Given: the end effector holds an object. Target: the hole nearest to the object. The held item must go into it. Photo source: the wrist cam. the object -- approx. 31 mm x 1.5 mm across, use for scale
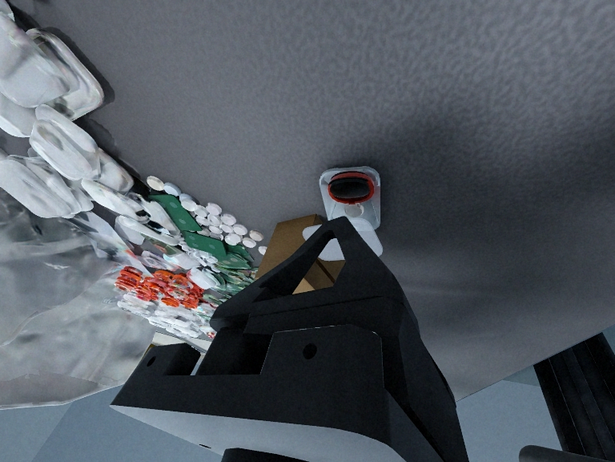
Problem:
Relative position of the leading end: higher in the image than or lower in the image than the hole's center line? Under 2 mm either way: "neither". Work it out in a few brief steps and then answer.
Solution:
Leading end at (310, 245), hole at (326, 272)
Gap along the axis ≈ 1.1 mm
Pushed straight in, it lands at (309, 246)
Its miss has a component of 28.1 px toward the top of the picture
Scale that way ≈ 1.4 px/mm
Offset = 28.1 / 1.4 = 20.1 mm
=> Higher
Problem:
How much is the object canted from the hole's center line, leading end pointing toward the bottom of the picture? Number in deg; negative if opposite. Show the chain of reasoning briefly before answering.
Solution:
Leading end at (310, 245)
30 mm back along its center line: (349, 240)
If it were straight, that would be at (351, 239)
The difference has a component of 1.4 px toward the bottom of the picture
At about 1.63 px/mm, that's 1.4 / 1.63 = 0.9 mm
Its tail end leans asin(0.9 / 30) = 2° that way, so its leading end points toward the top of the picture
=> -2
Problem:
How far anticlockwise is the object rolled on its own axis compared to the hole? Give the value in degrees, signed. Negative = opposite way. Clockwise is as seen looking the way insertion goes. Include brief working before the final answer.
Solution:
Across its leading end, its midline runs from (301, 232) to (319, 258)
Matched to the hole, that would run from (300, 234) to (320, 256)
So it's rolled about 7° clockwise
=> -7
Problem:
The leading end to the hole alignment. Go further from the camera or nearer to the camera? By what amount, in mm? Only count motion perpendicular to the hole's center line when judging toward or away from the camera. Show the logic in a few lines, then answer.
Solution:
Leading end at (310, 245), hole at (326, 272)
Gap along the axis ≈ 1.1 mm
Pushed straight in, it lands at (309, 246)
Its miss has a component of 13.8 px nearer to the camera
Scale that way ≈ 0.67 px/mm
Offset = 13.8 / 0.67 = 20.6 mm
=> Further, 20.6 mm
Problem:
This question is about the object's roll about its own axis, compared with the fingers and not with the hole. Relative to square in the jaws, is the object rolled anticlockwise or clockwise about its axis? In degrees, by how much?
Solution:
Anticlockwise, 2°
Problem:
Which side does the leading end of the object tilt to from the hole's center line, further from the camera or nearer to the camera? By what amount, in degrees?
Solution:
Further, 6°
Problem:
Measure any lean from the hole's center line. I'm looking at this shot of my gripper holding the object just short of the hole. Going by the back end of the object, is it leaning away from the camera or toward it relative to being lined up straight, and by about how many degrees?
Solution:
Toward the camera, 6°
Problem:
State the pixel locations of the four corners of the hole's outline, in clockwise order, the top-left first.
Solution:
(316, 257), (335, 281), (335, 285), (315, 262)
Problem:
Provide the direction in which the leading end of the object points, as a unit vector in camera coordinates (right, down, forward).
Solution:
[-0.79, 0.14, 0.60]
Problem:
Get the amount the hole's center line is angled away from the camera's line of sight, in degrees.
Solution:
63°
